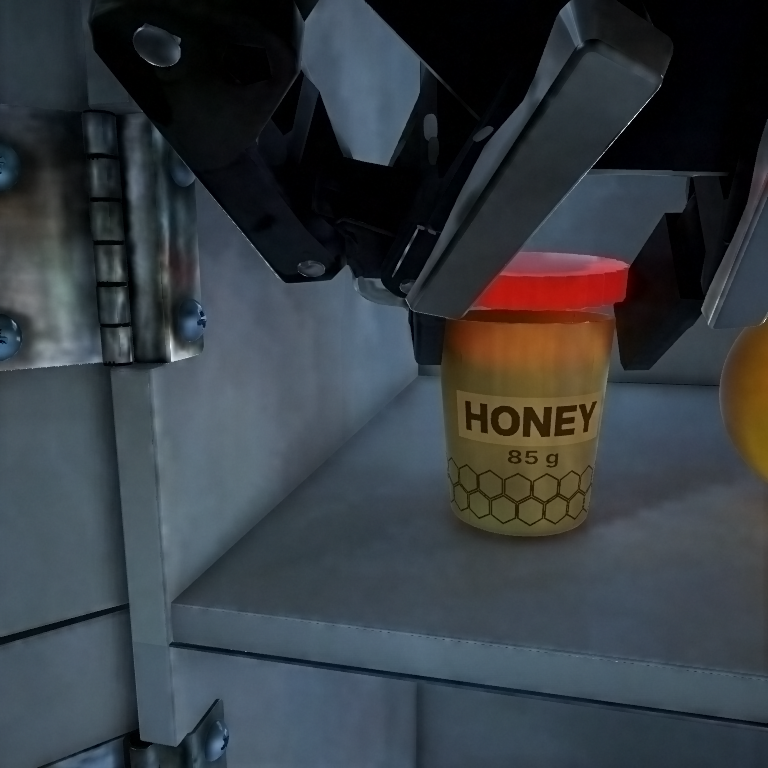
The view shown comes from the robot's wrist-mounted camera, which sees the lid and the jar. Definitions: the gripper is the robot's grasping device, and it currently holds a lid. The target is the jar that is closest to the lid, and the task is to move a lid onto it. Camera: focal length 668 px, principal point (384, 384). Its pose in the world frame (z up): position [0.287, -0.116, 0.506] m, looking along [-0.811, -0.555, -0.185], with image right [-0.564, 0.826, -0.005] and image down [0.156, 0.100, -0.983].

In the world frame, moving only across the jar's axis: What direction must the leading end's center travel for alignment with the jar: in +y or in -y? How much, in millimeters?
+y, 1 mm

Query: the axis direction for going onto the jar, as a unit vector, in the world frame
[0.00, 0.00, -1.00]

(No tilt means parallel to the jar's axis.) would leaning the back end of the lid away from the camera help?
yes

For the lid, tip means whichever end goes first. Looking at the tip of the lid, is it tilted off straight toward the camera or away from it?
Away

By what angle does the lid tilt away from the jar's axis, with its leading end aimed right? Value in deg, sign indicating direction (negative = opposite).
-1

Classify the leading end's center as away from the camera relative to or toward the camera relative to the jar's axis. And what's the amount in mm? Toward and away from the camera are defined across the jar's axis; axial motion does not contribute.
Hard to tell from this view: somewhere between 1 mm away and 14 mm away. I'd look again from closer, or from another side.

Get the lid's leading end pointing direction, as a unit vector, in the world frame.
[-0.10, -0.06, -0.99]

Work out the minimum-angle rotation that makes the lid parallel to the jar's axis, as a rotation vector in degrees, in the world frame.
[4, -6, 0]

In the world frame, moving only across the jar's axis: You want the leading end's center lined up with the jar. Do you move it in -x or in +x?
+x

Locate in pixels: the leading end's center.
(525, 292)

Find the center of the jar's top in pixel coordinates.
(523, 315)

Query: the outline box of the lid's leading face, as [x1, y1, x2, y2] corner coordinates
[429, 278, 627, 311]

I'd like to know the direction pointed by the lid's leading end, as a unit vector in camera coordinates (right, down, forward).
[0.01, 0.95, 0.30]

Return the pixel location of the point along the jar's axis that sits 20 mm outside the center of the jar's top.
(526, 235)

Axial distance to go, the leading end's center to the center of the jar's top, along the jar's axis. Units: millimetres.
6 mm

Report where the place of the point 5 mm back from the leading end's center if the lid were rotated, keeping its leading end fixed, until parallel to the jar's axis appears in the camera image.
(526, 272)

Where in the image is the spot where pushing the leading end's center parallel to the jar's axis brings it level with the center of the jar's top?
(525, 314)
